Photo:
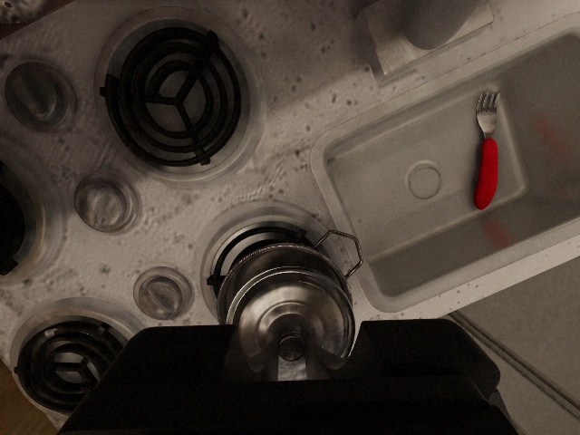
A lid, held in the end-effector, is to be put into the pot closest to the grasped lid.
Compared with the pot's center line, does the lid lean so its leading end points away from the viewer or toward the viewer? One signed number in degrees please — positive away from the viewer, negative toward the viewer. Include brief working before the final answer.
If it were straight, the lid would be seen about 36° from end-on
It's seen about 31° from end-on
Its tail end leans 36 - 31 = 5° toward the viewer, so its leading end points away from the viewer
So: +5

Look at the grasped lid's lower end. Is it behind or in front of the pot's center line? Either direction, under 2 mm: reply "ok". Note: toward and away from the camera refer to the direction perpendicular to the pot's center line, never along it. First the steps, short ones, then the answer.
Leading end at [290, 328], pot at [285, 310]
Gap along the axis ≈ 7.4 mm
Pushed straight in, it lands at [290, 322]
Its miss has a component of 12.0 px away from the viewer
Scale that way ≈ 1.24 px/mm
Offset = 12.0 / 1.24 = 9.7 mm
So: Behind

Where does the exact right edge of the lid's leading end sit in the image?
[355, 326]

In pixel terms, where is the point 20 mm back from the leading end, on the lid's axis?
[291, 347]

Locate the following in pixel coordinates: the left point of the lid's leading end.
[226, 330]

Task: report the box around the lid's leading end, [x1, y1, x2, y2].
[226, 265, 355, 389]

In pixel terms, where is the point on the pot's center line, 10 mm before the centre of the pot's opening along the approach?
[285, 318]

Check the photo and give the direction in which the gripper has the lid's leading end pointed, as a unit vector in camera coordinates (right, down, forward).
[-0.02, -0.07, 1.00]

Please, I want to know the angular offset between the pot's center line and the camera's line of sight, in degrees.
32 degrees

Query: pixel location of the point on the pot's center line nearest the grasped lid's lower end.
[285, 316]

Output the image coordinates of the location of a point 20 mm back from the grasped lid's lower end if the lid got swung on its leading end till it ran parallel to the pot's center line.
[291, 350]
